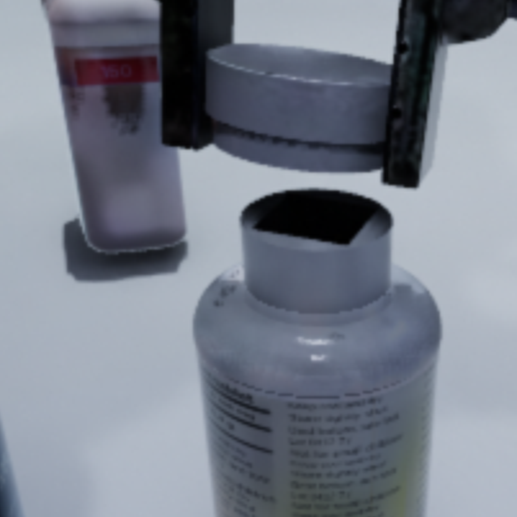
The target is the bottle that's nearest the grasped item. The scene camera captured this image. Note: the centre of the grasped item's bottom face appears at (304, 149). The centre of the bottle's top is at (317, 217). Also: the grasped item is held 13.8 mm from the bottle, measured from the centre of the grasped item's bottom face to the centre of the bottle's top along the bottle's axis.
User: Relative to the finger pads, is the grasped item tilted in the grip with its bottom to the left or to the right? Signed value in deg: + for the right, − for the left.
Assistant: 0
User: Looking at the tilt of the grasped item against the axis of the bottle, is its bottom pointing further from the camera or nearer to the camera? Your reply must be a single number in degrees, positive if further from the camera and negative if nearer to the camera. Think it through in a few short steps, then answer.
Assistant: Bottom at (304, 149)
10 mm back along its center line: (307, 97)
If it were straight, that would be at (303, 98)
The difference has a component of 1.9 px further from the camera
At about 1.57 px/mm, that's 1.9 / 1.57 = 1.2 mm
Its top leans asin(1.2 / 10) = 7° that way, so its bottom points nearer to the camera
So: -7
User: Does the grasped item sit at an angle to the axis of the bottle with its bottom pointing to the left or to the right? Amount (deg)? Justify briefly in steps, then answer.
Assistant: Bottom at (304, 149)
10 mm back along its center line: (307, 97)
If it were straight, that would be at (303, 98)
The difference has a component of 4.5 px to the right
At about 5.09 px/mm, that's 4.5 / 5.09 = 0.9 mm
Its top leans asin(0.9 / 10) = 5° that way, so its bottom points to the left
So: left, 5 degrees
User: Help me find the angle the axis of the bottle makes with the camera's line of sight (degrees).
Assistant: 67 degrees
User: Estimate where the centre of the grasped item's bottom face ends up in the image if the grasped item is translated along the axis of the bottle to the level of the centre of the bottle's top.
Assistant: (305, 214)
